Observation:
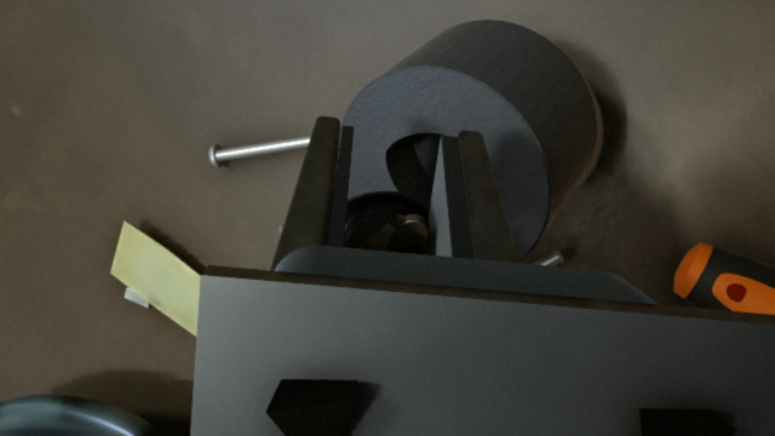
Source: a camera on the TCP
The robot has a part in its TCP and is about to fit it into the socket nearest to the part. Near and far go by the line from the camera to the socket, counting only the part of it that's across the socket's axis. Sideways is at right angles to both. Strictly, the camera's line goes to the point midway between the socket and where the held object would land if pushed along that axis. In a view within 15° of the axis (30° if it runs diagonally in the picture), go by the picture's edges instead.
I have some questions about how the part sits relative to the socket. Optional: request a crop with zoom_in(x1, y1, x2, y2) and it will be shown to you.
zoom_in(300, 80, 560, 340)
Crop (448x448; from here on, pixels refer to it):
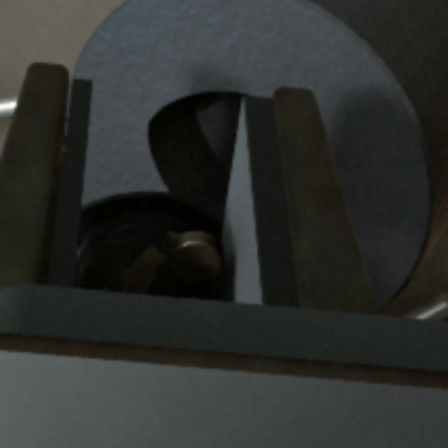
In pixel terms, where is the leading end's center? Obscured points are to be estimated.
(148, 264)
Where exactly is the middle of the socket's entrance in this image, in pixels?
(237, 170)
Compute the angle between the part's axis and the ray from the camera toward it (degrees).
39
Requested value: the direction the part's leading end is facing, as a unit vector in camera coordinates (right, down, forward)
[0.06, -0.61, 0.79]
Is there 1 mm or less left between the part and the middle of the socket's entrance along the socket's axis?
no
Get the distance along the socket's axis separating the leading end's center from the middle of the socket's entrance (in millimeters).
24.6
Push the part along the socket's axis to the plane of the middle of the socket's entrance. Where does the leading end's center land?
(238, 173)
